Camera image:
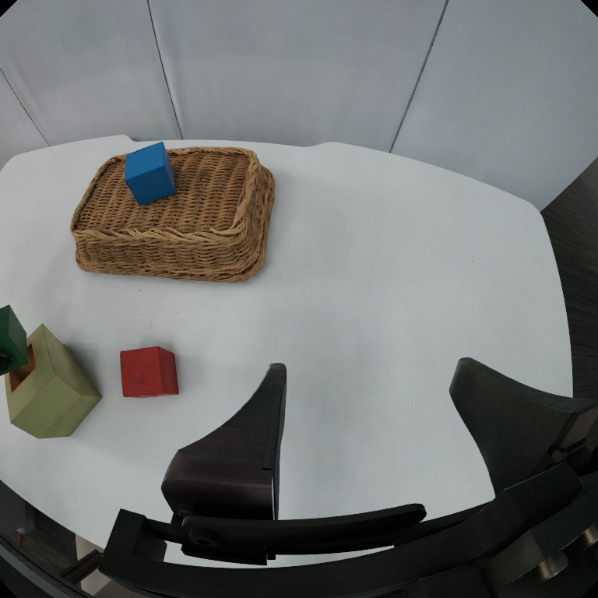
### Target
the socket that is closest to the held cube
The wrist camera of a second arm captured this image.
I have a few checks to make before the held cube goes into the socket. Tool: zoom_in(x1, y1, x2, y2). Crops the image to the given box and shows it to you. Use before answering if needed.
zoom_in(0, 290, 120, 410)
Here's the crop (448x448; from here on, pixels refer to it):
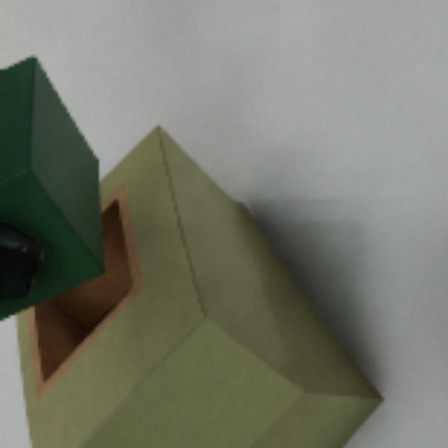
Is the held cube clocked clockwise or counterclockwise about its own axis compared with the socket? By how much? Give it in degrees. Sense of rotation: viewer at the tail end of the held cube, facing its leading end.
9.5° clockwise
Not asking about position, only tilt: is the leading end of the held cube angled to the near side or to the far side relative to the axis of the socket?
Far side
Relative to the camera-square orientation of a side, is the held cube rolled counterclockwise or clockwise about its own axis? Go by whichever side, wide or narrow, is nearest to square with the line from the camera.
Clockwise
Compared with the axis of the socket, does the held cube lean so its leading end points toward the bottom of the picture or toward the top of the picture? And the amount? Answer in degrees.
9.3° down
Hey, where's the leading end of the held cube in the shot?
(44, 241)
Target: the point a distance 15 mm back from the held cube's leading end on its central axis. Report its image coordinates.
(22, 211)
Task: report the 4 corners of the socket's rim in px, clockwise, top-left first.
(117, 196), (134, 288), (43, 384), (31, 285)
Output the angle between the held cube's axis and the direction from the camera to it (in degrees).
51.2
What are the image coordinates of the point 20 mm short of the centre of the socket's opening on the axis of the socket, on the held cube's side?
(38, 252)
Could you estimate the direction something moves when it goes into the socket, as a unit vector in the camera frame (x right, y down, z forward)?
[0.09, 0.67, 0.74]
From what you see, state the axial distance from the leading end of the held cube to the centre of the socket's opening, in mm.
20.5
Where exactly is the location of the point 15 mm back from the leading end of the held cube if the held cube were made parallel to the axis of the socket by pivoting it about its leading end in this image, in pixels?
(13, 213)
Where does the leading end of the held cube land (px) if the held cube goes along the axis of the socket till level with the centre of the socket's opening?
(85, 277)
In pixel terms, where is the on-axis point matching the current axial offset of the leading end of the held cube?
(37, 251)
